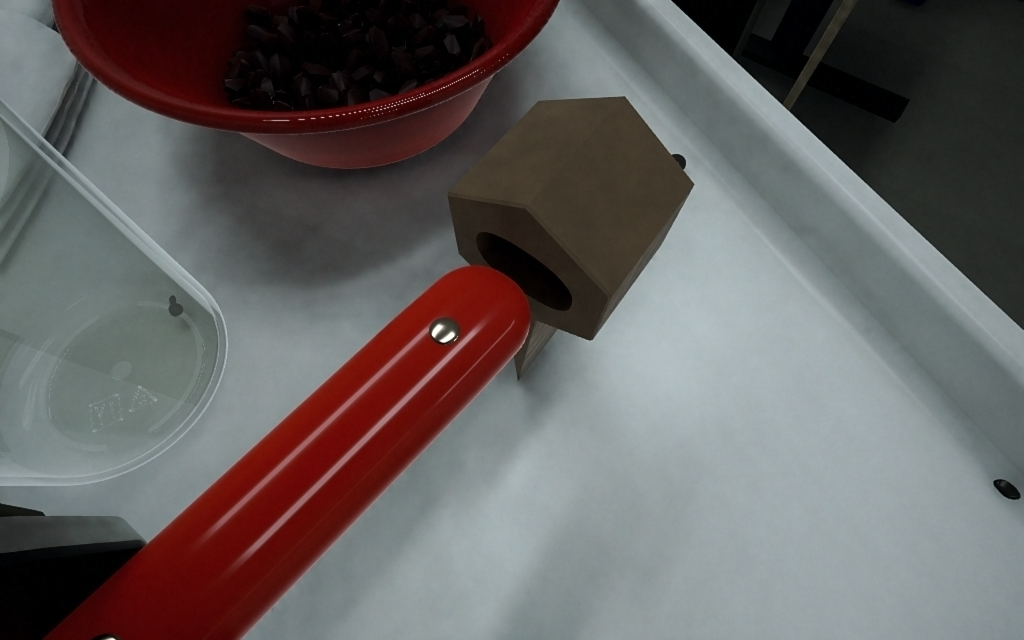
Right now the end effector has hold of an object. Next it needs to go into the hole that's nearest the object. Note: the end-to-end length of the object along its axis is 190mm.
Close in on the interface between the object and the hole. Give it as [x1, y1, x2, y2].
[130, 90, 680, 640]
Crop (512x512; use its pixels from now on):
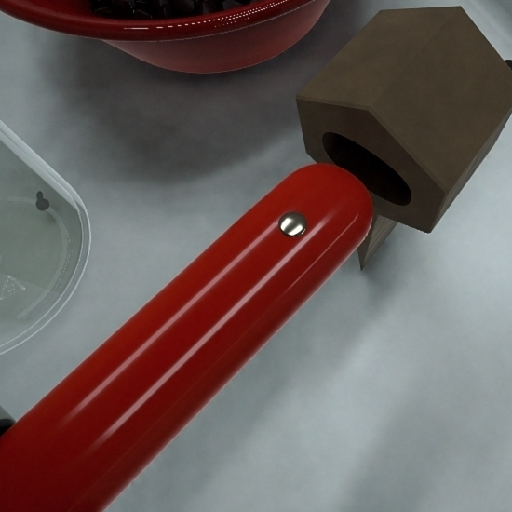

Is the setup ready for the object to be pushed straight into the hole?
No. Tilt the object's rear end 5° to the right and 9° further from the camera, pivoting on its leading end. Shift the object 1.6 mm further from the camera. Then slide it straight in.
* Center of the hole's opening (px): x=365, y=169
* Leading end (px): x=353, y=181
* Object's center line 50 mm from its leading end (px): x=118, y=408
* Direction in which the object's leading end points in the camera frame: [0.62, -0.63, 0.46]
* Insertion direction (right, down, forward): [0.60, -0.74, 0.32]
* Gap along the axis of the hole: 4.0 mm
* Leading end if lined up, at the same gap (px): x=353, y=184
